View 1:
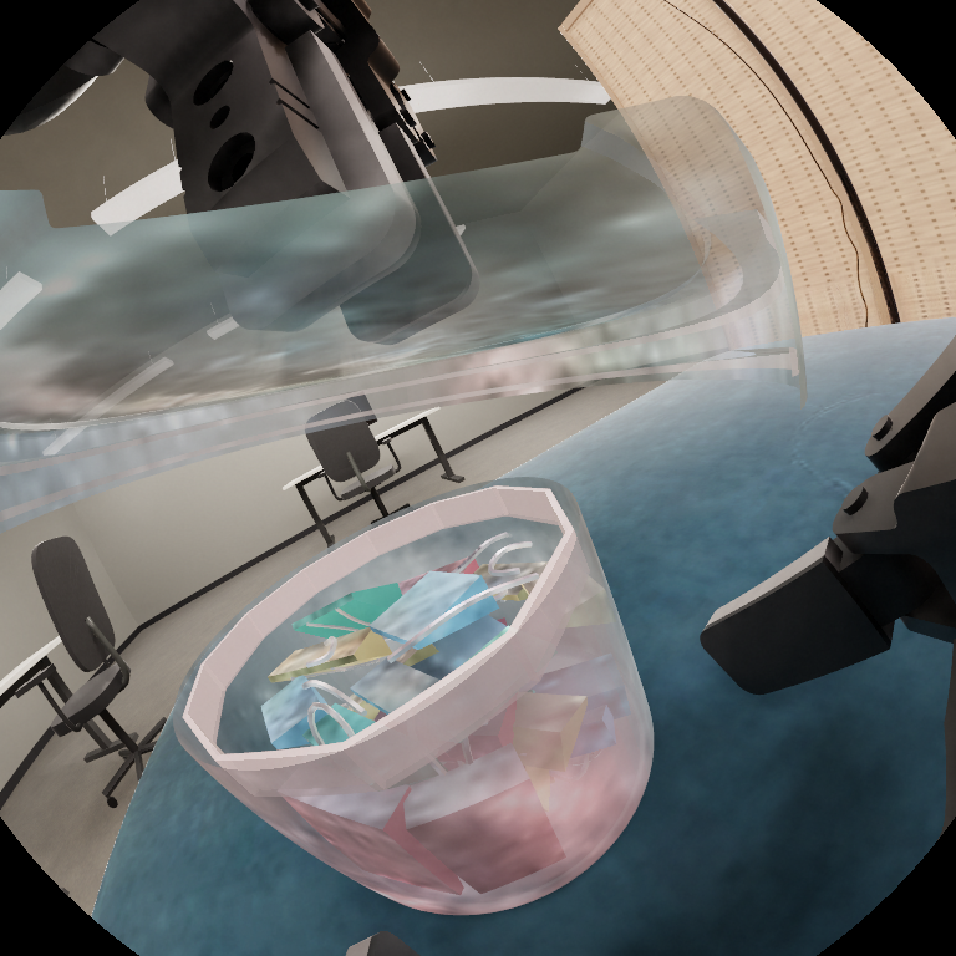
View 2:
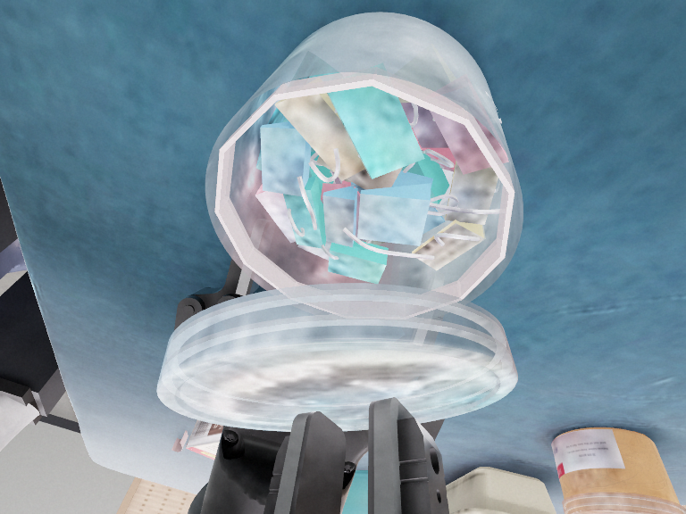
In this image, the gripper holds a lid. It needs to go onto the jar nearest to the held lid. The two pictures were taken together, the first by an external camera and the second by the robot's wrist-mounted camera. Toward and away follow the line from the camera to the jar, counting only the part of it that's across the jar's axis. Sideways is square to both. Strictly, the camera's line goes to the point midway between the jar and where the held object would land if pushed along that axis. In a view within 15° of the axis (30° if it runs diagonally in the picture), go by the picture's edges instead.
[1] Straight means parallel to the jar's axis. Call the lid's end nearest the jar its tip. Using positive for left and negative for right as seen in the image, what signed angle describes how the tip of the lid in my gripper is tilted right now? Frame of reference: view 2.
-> 13°
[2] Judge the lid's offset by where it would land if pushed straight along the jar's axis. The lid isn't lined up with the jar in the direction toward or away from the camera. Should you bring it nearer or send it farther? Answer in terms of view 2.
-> Nearer
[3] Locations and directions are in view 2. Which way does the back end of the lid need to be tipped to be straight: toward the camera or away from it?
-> The back end needs to be tipped toward the camera.
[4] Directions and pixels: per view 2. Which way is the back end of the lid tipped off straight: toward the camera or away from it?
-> The back end is tipped away from the camera.
